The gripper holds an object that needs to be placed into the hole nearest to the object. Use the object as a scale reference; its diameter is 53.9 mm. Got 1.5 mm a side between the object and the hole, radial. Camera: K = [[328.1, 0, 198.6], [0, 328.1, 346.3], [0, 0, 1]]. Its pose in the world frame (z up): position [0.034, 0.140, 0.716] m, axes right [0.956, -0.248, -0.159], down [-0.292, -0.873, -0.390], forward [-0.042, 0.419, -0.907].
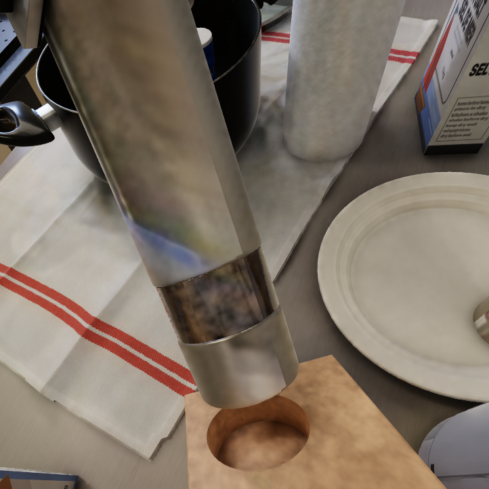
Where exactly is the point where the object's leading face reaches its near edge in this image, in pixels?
(255, 406)

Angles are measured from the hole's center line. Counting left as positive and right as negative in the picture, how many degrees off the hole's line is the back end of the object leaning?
5°

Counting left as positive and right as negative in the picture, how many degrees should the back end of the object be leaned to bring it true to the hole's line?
-5°

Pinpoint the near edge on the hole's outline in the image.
(266, 469)

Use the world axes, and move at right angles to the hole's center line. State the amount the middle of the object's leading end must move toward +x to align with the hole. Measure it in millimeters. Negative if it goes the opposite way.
-3.5

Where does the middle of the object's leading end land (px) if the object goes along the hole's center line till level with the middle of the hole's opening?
(258, 417)

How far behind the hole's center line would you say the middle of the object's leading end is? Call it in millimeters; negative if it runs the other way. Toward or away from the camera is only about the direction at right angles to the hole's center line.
+7.7

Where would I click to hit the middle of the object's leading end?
(249, 379)

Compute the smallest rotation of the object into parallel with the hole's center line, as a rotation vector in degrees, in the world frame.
[9, 4, -3]

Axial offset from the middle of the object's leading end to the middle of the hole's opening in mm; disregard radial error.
27.3 mm

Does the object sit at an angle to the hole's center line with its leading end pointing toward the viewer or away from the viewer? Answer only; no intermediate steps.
toward

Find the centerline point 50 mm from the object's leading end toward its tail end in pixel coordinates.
(216, 292)

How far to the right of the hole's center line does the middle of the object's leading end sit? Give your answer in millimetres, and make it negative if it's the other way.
+2.9

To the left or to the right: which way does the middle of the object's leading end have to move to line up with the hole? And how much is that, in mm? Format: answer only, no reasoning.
left, 2.9 mm

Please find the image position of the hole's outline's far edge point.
(248, 396)

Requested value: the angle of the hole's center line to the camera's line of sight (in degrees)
46°

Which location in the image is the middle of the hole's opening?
(256, 427)

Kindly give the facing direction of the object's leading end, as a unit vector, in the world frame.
[0.08, -0.72, -0.69]
